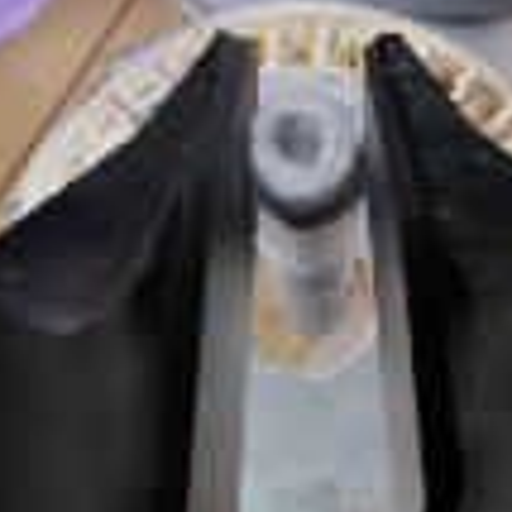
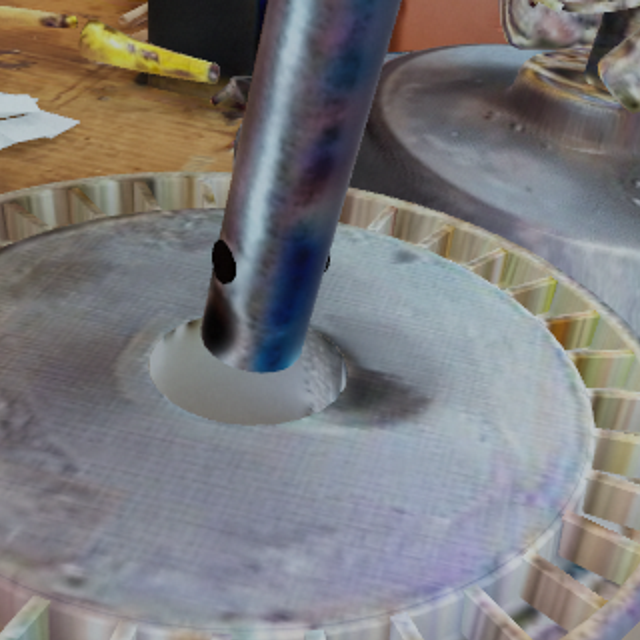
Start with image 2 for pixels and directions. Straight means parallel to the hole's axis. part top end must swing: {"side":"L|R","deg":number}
{"side":"L","deg":8.2}
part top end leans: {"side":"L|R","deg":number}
{"side":"R","deg":8.2}
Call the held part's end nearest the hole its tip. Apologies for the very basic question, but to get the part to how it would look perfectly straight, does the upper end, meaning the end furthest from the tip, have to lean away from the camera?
Yes
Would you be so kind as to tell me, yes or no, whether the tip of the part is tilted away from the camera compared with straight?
Yes
